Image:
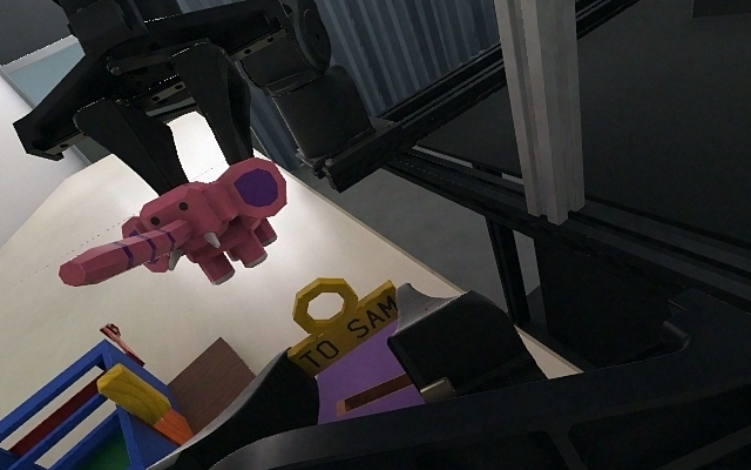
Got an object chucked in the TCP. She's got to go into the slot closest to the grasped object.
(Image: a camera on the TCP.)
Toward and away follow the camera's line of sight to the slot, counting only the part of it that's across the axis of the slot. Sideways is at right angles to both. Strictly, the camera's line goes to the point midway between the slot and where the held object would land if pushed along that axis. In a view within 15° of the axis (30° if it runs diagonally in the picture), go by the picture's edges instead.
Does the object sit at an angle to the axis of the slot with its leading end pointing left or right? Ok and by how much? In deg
Right, 7 deg

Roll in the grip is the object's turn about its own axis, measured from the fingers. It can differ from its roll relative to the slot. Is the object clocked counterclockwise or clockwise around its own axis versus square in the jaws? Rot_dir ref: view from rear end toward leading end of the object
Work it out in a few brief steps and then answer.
Across its leading end, its midline runs from [310, 376] to [409, 306]
Square in the fingers, that would run from [309, 369] to [412, 312]
So it's rolled about 8° counterclockwise
Answer: Counterclockwise

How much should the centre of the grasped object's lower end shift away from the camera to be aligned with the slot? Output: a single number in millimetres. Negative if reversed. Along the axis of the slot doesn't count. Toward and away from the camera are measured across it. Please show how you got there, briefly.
Leading end at [359, 341], slot at [398, 383]
Gap along the axis ≈ 28.3 mm
Pushed straight in, it lands at [385, 378]
Its miss has a component of 12.1 px farther from the camera
Scale that way ≈ 1.89 px/mm
Offset = 12.1 / 1.89 = 6.4 mm
Answer: -6.4

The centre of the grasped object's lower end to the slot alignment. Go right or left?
Right

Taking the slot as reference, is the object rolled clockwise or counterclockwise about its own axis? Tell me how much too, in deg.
Counterclockwise, 9 deg

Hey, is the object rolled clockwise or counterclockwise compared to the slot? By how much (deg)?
Counterclockwise, 9 deg
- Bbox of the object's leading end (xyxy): [309, 303, 411, 379]
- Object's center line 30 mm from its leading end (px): [319, 299]
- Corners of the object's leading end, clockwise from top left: [309, 372], [407, 303], [411, 309], [310, 379]
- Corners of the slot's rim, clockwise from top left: [344, 399], [450, 354], [455, 365], [345, 412]
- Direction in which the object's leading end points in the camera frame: [0.47, 0.67, 0.57]
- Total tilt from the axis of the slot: 7 deg
